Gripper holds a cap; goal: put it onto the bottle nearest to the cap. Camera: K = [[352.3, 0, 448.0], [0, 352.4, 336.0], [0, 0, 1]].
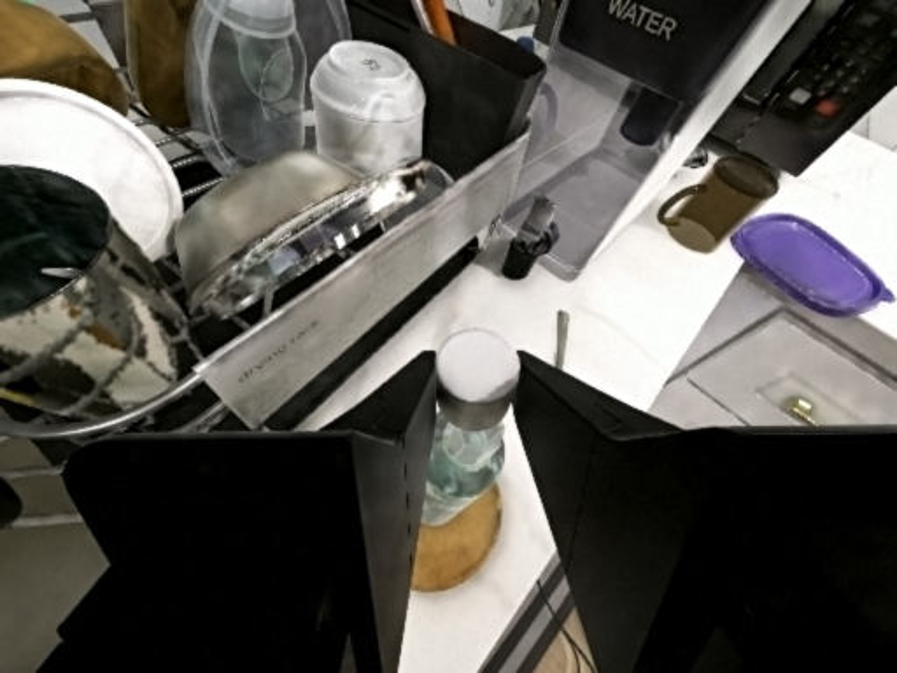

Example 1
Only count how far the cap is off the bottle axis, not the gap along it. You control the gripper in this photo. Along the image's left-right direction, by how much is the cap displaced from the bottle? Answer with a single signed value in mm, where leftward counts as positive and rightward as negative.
+6.1 mm
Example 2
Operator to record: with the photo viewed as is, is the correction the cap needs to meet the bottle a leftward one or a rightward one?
Rightward
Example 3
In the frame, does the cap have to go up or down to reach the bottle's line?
It has to go down in the frame.
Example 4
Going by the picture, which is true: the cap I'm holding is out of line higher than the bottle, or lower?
higher
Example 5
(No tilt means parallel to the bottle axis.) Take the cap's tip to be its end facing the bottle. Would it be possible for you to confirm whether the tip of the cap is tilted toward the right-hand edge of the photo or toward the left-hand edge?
It is tilted toward the right-hand edge.
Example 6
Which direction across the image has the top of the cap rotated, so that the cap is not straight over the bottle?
Left
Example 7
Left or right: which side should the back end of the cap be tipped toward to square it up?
Right
